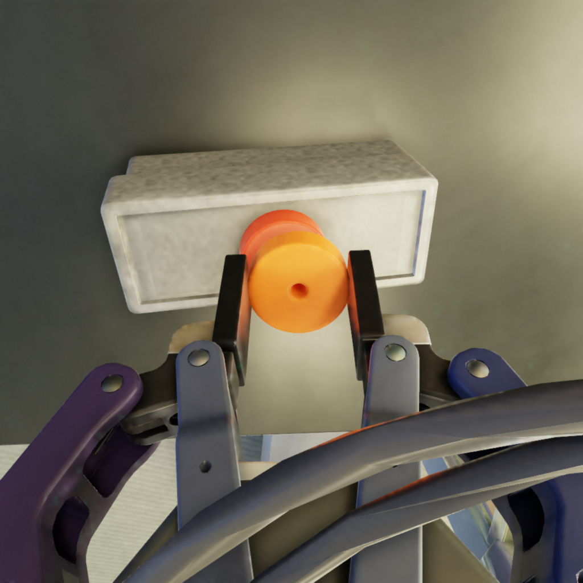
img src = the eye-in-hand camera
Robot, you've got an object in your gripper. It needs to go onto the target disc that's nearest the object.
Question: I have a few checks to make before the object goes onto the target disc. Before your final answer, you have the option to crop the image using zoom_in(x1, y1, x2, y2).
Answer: zoom_in(170, 170, 370, 370)
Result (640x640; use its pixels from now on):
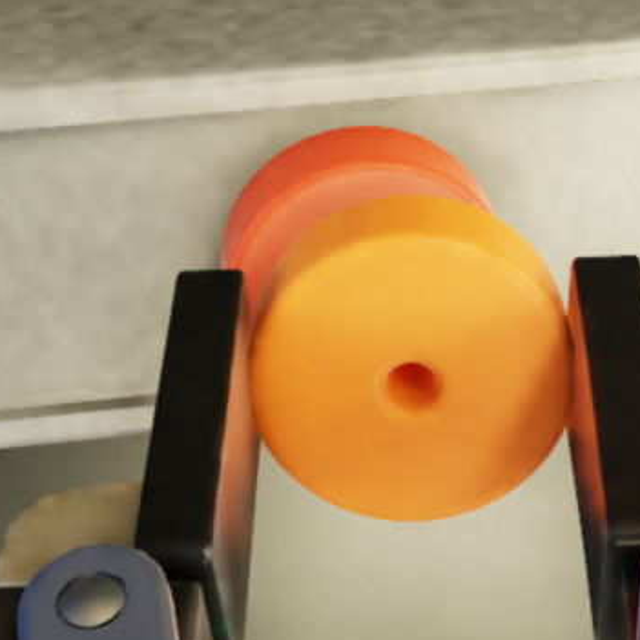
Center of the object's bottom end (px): (409, 337)
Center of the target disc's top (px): (371, 297)
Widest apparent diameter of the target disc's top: 290 px
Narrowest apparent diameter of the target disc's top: 250 px
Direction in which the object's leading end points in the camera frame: [0.00, -0.49, 0.87]
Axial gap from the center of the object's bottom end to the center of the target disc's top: 13 mm
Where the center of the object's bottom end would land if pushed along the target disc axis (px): (392, 283)
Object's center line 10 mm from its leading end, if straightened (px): (425, 386)
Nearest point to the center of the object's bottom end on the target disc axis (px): (386, 352)
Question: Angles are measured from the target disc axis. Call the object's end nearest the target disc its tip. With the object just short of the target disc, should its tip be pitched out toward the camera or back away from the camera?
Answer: Out toward the camera
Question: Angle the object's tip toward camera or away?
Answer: toward
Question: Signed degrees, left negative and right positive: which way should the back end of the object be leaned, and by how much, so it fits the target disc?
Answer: +7.3°
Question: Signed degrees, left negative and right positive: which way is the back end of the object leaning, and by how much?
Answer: -7.3°
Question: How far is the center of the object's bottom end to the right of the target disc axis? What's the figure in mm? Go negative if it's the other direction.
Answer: +3
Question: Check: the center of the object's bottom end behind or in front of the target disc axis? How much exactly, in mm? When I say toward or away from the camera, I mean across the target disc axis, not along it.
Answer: In front, 1 mm
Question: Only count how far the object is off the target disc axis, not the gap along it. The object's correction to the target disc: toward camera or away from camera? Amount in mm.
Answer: Away from camera, 1 mm.
